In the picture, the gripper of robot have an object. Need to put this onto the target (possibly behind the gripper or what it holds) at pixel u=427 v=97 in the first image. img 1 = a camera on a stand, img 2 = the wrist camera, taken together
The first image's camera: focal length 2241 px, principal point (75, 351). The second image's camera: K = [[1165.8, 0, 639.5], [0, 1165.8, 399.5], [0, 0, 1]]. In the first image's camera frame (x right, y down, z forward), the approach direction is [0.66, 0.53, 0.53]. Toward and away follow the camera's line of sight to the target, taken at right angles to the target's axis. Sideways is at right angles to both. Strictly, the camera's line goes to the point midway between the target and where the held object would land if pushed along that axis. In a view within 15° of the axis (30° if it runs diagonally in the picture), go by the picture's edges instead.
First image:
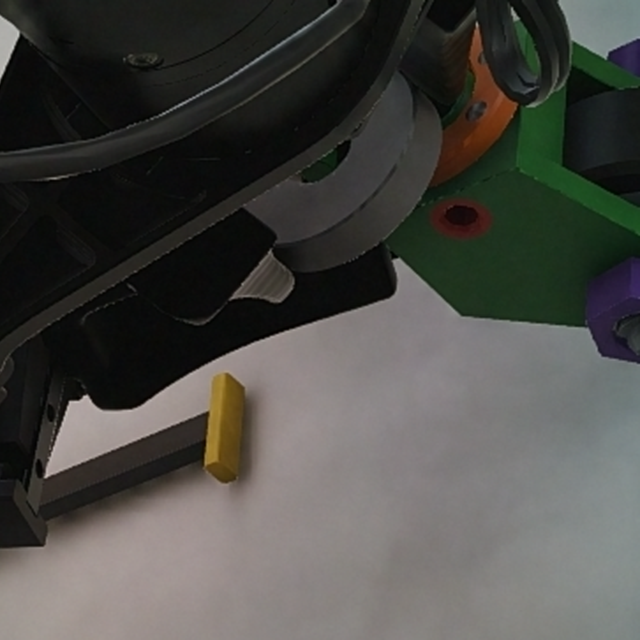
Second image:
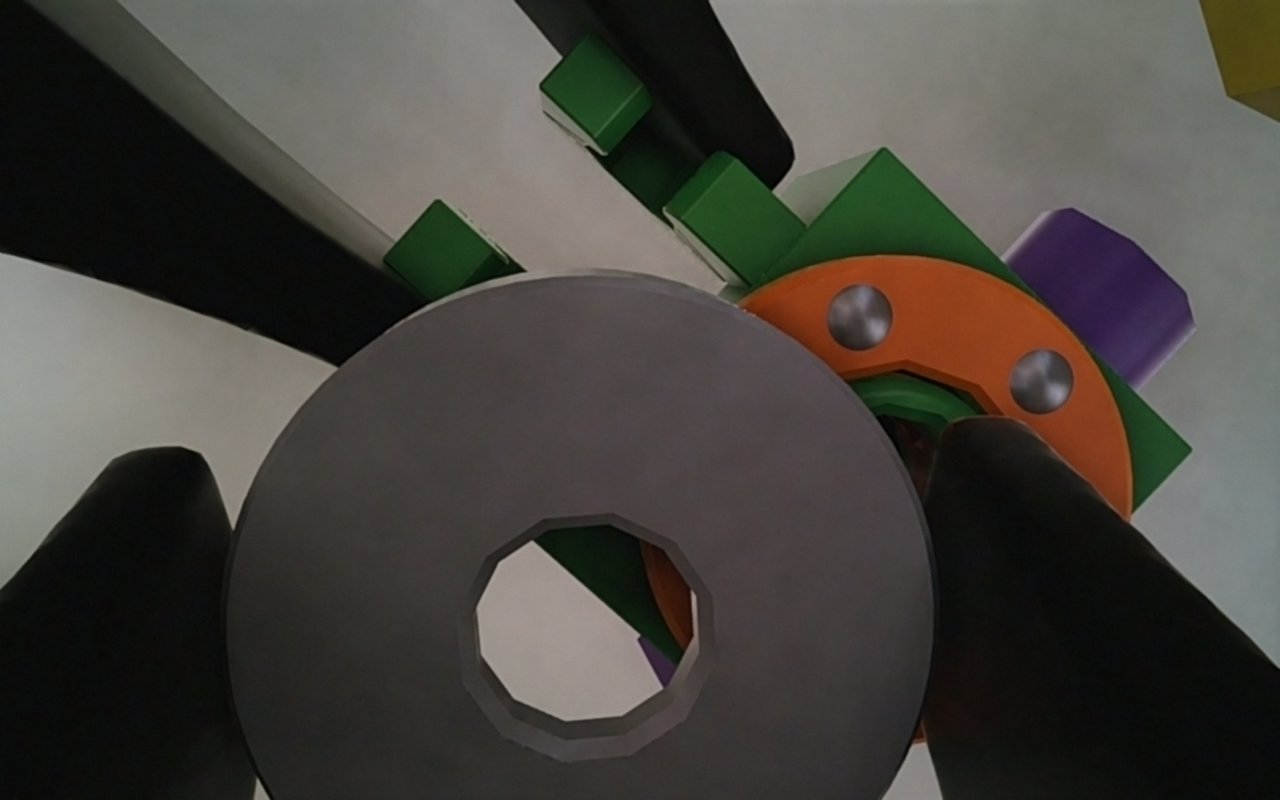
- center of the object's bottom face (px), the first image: (348, 179)
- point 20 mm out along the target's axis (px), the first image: (371, 40)
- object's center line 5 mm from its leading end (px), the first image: (334, 166)
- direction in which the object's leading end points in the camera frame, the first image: [0.64, 0.52, 0.57]
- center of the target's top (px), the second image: (895, 510)
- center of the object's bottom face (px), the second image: (583, 587)
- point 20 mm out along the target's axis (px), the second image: (988, 577)
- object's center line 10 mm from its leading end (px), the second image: (587, 636)
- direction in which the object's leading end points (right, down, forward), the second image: [-0.07, -0.16, 0.98]
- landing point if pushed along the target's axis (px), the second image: (582, 571)
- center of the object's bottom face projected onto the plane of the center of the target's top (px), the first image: (360, 191)
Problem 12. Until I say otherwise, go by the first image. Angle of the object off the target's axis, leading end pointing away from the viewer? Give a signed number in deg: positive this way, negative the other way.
3
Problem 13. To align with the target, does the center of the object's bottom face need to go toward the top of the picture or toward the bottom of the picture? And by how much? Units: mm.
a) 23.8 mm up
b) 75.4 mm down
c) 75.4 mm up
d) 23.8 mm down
a
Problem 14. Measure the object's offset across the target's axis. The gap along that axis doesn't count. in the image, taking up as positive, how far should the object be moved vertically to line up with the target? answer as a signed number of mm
+23.8 mm
